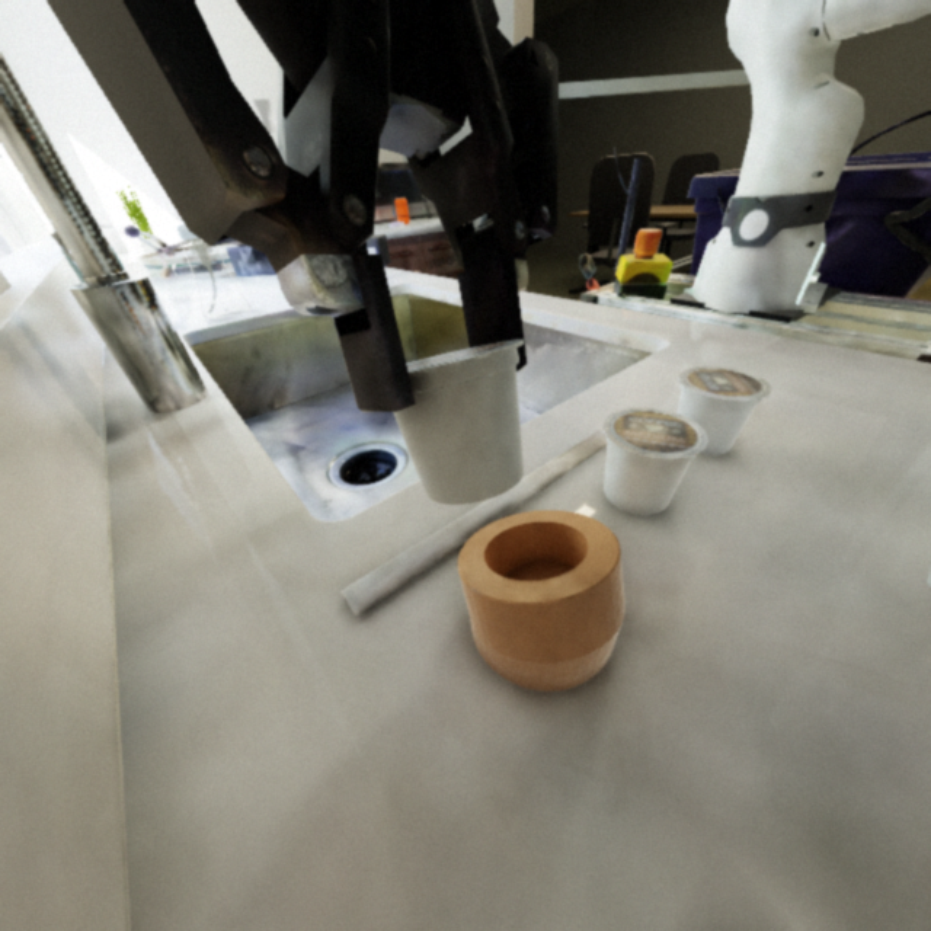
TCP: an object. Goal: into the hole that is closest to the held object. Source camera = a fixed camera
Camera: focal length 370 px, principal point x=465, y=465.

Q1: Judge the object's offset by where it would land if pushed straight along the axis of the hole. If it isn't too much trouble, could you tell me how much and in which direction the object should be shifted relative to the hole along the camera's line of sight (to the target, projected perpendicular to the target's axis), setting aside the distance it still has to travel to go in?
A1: 4 mm away from the camera
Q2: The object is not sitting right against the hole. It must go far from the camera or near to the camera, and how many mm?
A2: Far from the camera, by 4 mm.
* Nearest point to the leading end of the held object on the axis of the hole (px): x=520, y=468
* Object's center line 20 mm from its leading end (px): x=462, y=429
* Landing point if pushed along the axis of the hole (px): x=491, y=560
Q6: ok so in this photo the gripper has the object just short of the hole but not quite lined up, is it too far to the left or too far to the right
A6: too far to the left
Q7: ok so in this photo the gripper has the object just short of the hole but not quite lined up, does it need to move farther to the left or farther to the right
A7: farther to the right
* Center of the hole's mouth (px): x=534, y=547
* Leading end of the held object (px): x=474, y=481
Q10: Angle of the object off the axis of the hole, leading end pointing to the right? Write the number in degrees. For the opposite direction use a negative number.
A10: 0
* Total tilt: 1 degree
